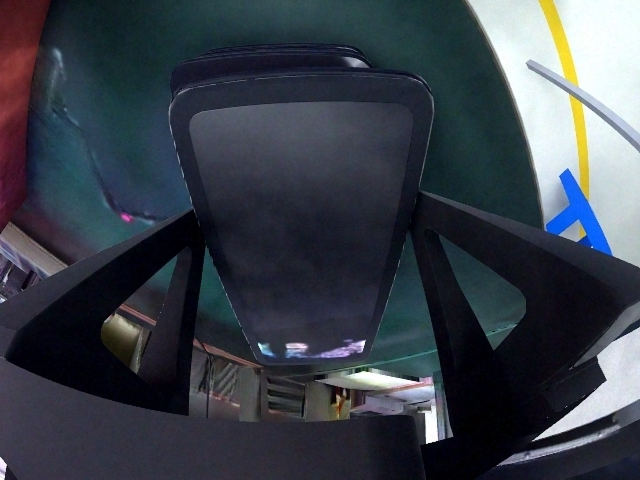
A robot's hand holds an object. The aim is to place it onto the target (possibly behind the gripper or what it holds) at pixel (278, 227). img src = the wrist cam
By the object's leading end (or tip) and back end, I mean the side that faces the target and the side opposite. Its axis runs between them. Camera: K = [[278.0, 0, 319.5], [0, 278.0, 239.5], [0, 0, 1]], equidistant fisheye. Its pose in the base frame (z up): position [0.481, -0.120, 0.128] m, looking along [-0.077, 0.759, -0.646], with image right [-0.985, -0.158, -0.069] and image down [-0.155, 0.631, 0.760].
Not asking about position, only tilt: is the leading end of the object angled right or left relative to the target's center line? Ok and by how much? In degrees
6° left
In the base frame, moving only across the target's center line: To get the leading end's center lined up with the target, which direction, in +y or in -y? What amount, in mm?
2.7 mm +y
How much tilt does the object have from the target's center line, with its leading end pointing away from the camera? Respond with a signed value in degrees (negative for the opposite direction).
+8
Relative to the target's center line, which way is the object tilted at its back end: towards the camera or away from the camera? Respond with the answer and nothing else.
Towards
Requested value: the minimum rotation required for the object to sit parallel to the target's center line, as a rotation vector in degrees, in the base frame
[-8, 6, 0]
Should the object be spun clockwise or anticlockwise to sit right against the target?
clockwise
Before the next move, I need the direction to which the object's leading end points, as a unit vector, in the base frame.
[0.10, 0.14, -0.99]
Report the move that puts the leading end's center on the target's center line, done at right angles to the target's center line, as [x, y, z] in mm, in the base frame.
[17.6, 2.7, 0.0]
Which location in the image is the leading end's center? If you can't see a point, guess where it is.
[308, 277]
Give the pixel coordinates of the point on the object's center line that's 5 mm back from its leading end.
[308, 286]
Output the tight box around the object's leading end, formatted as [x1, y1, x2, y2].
[165, 74, 435, 356]
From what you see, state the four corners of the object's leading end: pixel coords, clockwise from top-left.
[165, 84], [435, 74], [368, 351], [257, 356]
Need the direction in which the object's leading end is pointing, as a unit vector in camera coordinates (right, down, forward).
[-0.06, -0.68, 0.73]
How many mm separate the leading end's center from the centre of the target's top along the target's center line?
28.5 mm
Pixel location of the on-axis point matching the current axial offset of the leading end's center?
[268, 274]
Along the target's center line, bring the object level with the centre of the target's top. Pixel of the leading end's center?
[313, 229]
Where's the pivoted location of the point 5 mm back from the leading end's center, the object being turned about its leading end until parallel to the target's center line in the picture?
[307, 287]
